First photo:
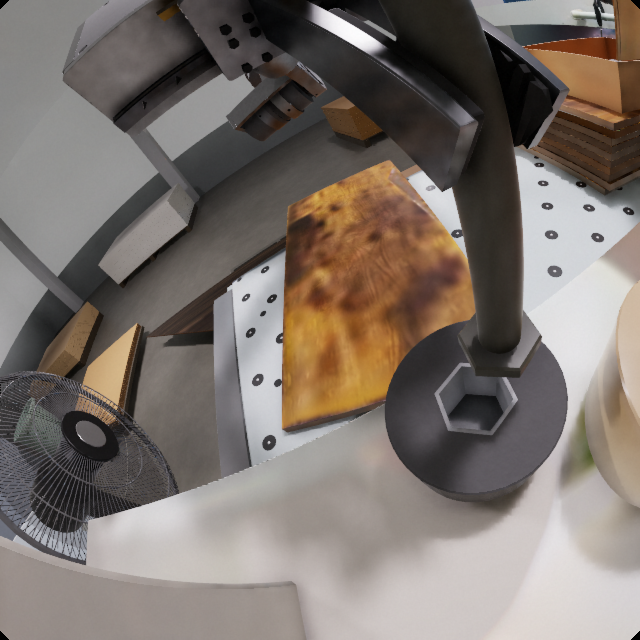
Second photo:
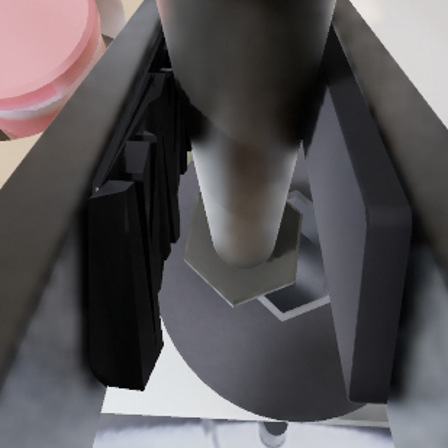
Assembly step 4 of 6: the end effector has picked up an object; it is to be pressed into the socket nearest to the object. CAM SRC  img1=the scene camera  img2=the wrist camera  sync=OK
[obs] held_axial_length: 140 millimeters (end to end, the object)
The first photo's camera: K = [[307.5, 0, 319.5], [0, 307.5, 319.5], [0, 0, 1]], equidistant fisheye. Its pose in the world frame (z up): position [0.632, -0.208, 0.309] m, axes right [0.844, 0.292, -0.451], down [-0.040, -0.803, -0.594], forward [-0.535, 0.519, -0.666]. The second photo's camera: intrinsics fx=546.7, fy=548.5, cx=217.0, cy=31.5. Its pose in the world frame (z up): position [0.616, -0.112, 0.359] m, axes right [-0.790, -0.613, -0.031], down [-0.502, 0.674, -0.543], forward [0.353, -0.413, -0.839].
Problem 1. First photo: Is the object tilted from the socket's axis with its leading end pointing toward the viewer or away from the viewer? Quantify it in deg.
toward, 1°
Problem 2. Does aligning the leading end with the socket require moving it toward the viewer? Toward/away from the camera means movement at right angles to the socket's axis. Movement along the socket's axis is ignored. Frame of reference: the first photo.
yes
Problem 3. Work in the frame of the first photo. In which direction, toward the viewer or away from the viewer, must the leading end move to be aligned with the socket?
toward
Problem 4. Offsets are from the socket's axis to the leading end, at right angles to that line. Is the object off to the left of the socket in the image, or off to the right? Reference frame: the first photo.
It's off to the right.
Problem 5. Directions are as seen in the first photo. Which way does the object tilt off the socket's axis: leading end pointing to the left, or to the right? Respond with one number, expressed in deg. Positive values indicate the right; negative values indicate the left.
1
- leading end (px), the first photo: (499, 344)
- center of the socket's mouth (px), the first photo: (475, 396)
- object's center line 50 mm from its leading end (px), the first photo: (493, 245)
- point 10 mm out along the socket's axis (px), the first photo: (474, 387)
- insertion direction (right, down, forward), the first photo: [0.45, 0.59, 0.67]
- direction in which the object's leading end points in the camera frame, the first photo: [0.46, 0.60, 0.65]
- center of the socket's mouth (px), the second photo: (289, 251)
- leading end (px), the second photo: (243, 240)
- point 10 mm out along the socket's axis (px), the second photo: (292, 244)
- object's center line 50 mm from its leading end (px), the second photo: (247, 187)
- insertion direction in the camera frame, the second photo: [0.03, 0.54, 0.84]
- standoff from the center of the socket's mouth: 27 mm
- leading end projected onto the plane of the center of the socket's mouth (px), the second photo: (243, 259)
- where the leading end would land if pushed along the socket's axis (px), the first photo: (498, 375)
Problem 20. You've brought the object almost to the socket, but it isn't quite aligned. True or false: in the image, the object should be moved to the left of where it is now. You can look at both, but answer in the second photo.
False
